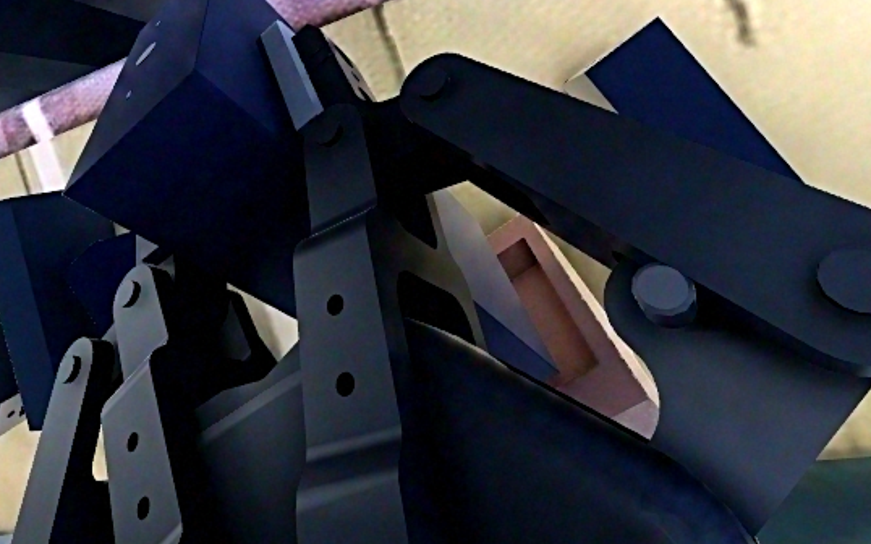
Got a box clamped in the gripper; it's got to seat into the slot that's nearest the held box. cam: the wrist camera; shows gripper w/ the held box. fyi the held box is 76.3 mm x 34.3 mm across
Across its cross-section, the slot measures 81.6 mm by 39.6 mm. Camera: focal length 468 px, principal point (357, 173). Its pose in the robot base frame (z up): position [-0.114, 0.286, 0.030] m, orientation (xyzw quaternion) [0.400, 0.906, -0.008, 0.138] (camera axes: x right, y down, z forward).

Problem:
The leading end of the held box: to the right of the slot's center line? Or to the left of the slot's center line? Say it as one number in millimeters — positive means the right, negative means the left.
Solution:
-10.4
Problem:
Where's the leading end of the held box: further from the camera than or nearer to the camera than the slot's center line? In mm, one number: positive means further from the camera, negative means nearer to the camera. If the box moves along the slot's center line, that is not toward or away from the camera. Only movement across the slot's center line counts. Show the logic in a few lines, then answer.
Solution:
Leading end at (476, 305), slot at (517, 312)
Gap along the axis ≈ 26.6 mm
Pushed straight in, it lands at (512, 340)
Its miss has a component of 16.5 px nearer to the camera
Scale that way ≈ 1.76 px/mm
Offset = 16.5 / 1.76 = 9.4 mm
Final answer: -9.4
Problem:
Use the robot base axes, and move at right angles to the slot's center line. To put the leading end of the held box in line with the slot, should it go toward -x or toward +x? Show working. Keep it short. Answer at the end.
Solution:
Move to the right ≈ 10.4 mm, along [-0.97, 0.03, -0.24]
Move further from the camera ≈ 9.4 mm, along [0.20, -0.45, -0.87]
x: 10.4 × -0.97 + 9.4 × 0.2 = -8.2 mm
Final answer: -x
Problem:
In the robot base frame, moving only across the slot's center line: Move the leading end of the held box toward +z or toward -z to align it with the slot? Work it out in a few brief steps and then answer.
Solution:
Move to the right ≈ 10.4 mm, along [-0.97, 0.03, -0.24]
Move further from the camera ≈ 9.4 mm, along [0.20, -0.45, -0.87]
z: 10.4 × -0.24 + 9.4 × -0.87 = -10.7 mm
Final answer: -z
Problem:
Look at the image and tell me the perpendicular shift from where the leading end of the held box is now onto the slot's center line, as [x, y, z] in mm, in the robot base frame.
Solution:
[-8.2, -3.9, -10.7]
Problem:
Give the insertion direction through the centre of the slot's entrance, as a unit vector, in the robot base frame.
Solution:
[0.14, 0.89, -0.43]
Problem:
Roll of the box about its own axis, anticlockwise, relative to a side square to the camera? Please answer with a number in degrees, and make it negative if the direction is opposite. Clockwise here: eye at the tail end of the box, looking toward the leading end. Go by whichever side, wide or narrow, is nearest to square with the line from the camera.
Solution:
-24
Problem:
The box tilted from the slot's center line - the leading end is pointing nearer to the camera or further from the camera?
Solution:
further
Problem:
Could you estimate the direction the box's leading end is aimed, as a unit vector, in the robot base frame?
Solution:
[0.14, 0.74, -0.65]
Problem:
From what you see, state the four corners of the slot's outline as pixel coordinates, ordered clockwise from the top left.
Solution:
(462, 278), (523, 236), (599, 363), (508, 413)
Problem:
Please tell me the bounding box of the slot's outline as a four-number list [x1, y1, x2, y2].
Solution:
[462, 236, 599, 413]
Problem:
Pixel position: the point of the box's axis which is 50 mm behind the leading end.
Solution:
(410, 251)
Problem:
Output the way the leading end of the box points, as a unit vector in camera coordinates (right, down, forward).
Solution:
[0.61, 0.55, 0.57]
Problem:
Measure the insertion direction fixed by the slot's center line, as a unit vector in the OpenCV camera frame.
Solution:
[0.67, 0.66, 0.34]
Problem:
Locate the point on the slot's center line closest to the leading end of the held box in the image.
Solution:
(483, 277)
